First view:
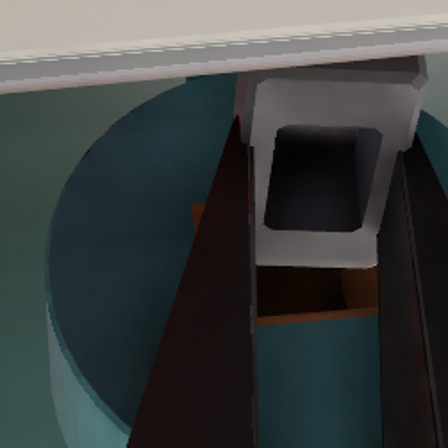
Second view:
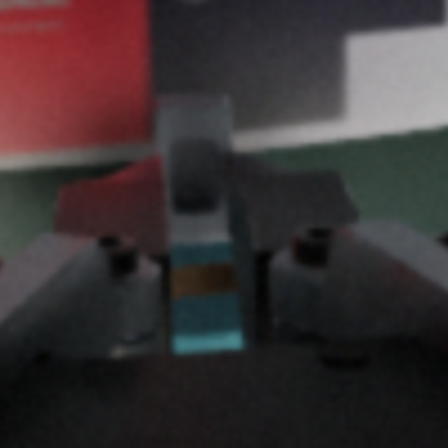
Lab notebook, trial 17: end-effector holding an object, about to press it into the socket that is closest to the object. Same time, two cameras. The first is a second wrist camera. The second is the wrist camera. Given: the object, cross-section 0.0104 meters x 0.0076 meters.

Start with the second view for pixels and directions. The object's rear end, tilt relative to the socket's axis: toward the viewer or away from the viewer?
Away
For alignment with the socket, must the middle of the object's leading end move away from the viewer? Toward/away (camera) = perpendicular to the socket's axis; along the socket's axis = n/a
Yes
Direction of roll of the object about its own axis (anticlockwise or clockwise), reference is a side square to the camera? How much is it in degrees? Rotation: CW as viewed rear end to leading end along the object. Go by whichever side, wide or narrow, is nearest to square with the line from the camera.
Can't tell exactly from this view: probably between 2° clockwise and 27° anticlockwise. I'd look again from closer, or from another side.
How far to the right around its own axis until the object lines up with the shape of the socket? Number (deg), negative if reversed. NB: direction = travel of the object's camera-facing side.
7
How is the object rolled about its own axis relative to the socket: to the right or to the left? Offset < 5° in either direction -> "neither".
Left
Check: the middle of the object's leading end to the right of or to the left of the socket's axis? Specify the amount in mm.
Left, 0.1 mm
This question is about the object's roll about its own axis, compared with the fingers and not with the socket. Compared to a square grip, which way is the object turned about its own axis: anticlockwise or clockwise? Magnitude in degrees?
Anticlockwise, 1°
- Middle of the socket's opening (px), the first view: [292, 257]
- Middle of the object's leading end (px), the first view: [302, 224]
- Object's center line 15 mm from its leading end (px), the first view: [327, 79]
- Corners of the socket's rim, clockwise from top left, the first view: [203, 210], [360, 199], [383, 306], [218, 320]
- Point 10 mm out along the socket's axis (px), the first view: [307, 183]
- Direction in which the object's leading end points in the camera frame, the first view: [-0.08, 0.66, 0.75]
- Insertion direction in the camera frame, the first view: [-0.08, 0.60, 0.79]
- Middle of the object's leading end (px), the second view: [194, 236]
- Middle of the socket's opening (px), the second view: [196, 280]
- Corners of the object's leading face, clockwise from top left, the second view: [156, 229], [230, 225], [234, 242], [158, 246]
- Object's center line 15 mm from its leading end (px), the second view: [191, 132]
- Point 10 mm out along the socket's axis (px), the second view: [194, 215]
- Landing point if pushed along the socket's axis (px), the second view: [196, 285]
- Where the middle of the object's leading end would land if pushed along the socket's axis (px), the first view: [290, 280]
